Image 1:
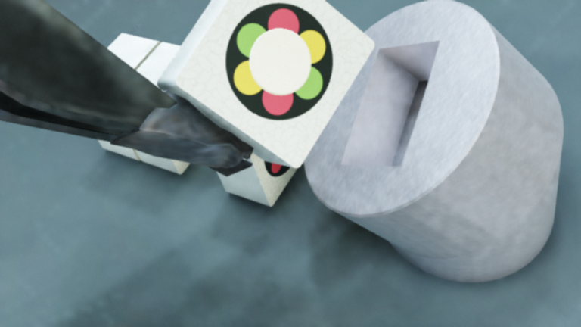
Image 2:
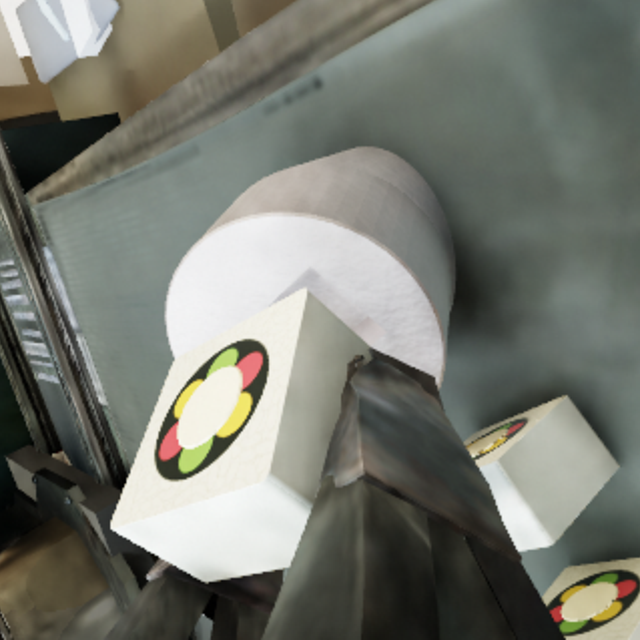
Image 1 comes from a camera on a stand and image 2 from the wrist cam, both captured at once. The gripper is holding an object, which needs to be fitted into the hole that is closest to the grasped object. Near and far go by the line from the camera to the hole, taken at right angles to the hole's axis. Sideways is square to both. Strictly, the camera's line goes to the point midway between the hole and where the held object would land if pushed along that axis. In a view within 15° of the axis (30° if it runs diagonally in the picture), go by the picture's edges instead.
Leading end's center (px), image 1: (320, 105)
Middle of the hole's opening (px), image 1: (389, 103)
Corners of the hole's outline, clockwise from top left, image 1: (378, 49), (441, 40), (401, 166), (339, 164)
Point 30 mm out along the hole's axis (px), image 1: (324, 55)
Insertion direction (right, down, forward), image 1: [0.70, 0.40, 0.59]
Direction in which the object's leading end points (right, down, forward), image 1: [0.76, 0.54, 0.36]
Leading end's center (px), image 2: (273, 356)
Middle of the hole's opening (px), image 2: (296, 347)
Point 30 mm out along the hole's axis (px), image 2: (263, 421)
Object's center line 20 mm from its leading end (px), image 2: (252, 444)
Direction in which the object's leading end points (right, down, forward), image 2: [0.20, -0.68, 0.71]
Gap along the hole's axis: 33.4 mm
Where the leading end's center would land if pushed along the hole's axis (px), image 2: (310, 279)
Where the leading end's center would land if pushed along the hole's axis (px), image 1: (397, 157)
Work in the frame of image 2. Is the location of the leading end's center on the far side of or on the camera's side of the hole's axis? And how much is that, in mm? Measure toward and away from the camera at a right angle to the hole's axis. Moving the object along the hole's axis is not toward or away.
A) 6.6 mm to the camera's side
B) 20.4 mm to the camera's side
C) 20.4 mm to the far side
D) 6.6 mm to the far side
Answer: B
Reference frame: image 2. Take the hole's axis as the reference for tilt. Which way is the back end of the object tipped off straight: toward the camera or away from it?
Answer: The back end is tipped away from the camera.
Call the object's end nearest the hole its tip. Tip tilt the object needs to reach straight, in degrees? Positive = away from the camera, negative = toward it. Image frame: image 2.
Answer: +13°
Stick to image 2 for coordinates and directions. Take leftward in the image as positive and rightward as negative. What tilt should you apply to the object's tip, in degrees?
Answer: -9°
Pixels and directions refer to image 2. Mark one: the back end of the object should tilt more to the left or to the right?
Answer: left
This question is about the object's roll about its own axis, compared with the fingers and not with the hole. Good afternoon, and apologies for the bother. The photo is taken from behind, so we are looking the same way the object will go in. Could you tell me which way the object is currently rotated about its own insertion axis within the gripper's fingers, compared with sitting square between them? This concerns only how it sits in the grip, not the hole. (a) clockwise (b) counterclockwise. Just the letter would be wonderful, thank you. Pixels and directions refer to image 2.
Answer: a
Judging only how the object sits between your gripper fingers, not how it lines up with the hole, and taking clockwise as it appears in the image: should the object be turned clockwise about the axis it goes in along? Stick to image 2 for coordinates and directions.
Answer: No
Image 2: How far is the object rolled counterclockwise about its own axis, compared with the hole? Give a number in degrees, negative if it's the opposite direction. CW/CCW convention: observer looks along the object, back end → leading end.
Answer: -11
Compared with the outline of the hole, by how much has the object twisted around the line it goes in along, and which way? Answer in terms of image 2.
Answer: Clockwise, 11°.
